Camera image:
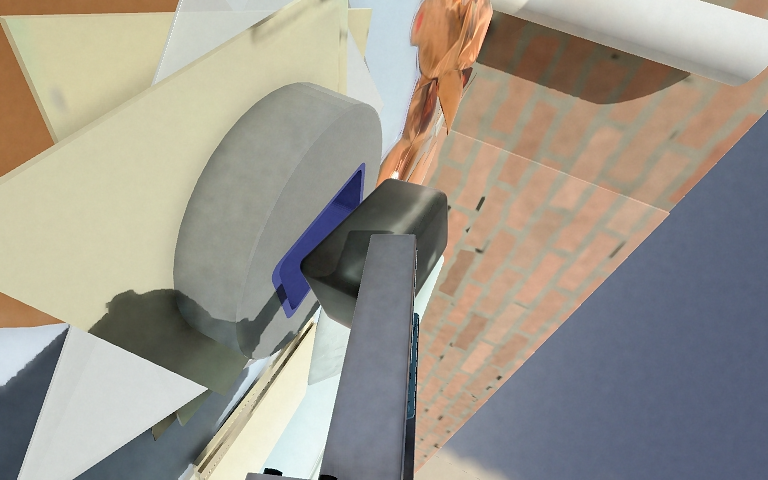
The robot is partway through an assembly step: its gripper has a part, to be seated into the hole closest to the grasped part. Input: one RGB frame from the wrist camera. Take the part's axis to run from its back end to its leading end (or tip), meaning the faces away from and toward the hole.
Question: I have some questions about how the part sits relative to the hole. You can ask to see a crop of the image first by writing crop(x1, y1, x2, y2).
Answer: crop(200, 90, 500, 390)
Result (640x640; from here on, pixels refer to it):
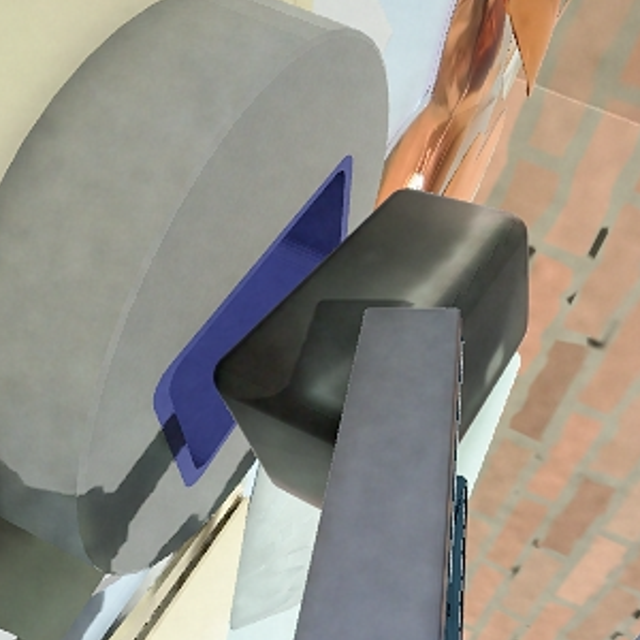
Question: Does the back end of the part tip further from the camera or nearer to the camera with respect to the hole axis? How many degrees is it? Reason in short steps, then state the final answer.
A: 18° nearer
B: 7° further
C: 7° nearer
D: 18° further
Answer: If it were straight, the part would be seen about 77° from end-on
It's seen about 59° from end-on
Its back end leans 77 - 59 = 18° nearer to the camera, so its leading end points further from the camera
Answer: A
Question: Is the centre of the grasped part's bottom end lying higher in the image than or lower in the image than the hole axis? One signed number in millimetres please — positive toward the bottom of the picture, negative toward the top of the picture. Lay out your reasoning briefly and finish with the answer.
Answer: Leading end at (331, 322), hole at (273, 312)
Gap along the axis ≈ 15.5 mm
Pushed straight in, it lands at (279, 299)
Its miss has a component of 13.8 px toward the top of the picture
Scale that way ≈ 3.75 px/mm
Offset = 13.8 / 3.75 = 3.7 mm
Answer: -3.7
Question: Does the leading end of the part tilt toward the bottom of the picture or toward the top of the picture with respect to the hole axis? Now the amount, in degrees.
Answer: Down, 3°
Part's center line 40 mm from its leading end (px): (466, 374)
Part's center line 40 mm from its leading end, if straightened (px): (470, 386)
